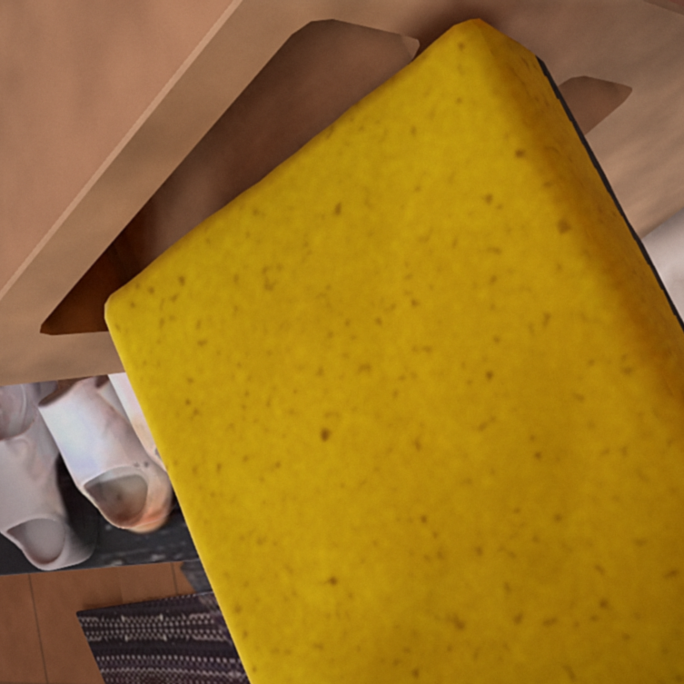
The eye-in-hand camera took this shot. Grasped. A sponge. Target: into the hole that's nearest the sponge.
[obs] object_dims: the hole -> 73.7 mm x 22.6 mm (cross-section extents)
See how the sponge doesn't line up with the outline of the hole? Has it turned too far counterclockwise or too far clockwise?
clockwise
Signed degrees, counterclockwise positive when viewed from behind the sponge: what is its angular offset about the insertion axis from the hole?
-11
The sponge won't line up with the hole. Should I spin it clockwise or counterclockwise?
Spin it 11° counterclockwise.
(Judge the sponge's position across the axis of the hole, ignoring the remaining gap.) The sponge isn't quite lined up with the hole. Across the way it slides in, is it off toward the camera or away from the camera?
toward
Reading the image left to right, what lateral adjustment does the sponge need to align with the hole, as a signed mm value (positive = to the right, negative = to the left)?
-13 mm
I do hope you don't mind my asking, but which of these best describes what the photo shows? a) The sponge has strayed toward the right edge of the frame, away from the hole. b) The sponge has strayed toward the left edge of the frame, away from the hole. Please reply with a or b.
a
